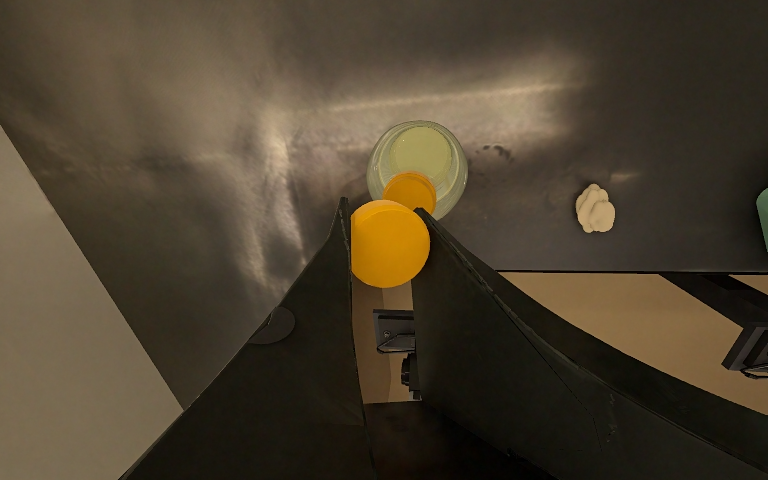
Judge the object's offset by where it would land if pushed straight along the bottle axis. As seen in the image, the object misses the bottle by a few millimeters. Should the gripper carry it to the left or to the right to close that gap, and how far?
To the right, 6.8 mm
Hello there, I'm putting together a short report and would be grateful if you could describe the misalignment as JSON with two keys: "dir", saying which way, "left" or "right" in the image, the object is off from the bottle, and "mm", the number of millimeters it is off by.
{"dir": "left", "mm": 6.8}
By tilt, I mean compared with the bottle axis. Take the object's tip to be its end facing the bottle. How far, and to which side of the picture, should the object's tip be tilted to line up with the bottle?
17.5° to the right
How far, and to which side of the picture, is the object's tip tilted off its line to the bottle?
17.5° to the left
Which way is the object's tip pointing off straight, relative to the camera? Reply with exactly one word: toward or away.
away
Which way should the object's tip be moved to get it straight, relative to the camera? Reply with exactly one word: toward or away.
toward
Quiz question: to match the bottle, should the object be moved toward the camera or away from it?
Toward it
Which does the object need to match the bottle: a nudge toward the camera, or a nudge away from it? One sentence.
It needs a nudge toward the camera.
